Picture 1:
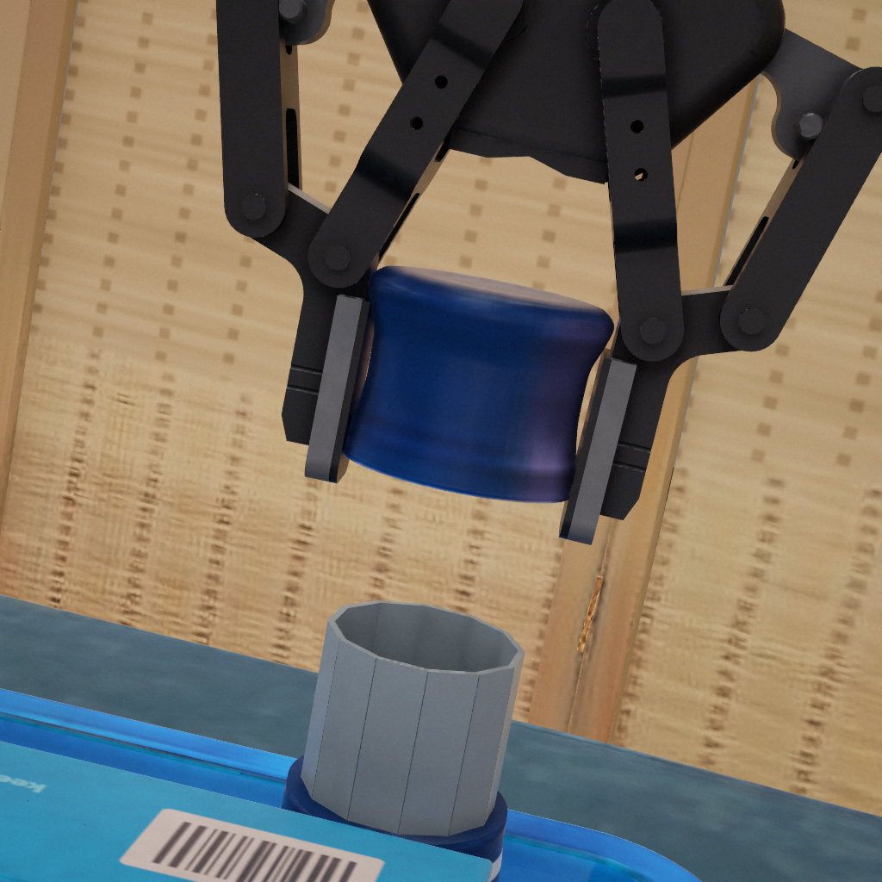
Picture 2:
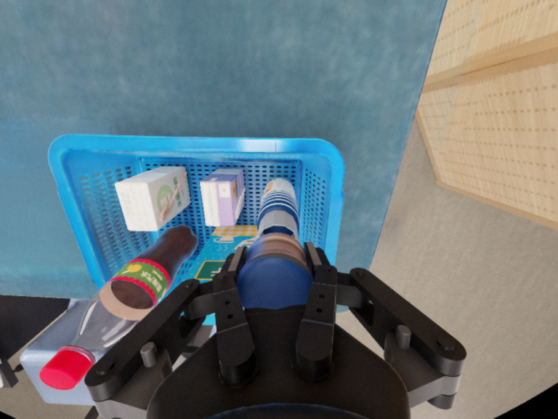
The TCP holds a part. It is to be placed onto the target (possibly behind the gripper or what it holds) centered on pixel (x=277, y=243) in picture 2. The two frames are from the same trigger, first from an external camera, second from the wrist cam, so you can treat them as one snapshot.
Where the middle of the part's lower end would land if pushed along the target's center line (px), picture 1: (428, 628)
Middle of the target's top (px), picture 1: (427, 635)
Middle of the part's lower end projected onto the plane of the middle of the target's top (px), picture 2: (277, 238)
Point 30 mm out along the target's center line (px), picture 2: (277, 262)
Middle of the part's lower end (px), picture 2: (276, 260)
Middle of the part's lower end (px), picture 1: (457, 472)
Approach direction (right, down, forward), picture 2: [0.01, -0.37, 0.93]

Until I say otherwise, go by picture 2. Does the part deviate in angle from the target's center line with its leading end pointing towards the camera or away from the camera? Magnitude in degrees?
5° away

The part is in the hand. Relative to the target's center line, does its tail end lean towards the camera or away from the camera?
Towards
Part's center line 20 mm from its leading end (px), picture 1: (476, 376)
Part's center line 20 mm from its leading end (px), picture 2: (275, 274)

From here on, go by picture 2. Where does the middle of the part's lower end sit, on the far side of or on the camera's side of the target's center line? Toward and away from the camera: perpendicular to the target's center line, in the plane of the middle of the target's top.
Camera's side

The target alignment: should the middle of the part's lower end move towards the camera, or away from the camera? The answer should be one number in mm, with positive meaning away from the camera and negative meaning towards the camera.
5
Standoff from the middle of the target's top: 34 mm
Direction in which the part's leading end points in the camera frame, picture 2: [0.01, -0.29, 0.96]
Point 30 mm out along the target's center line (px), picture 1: (453, 496)
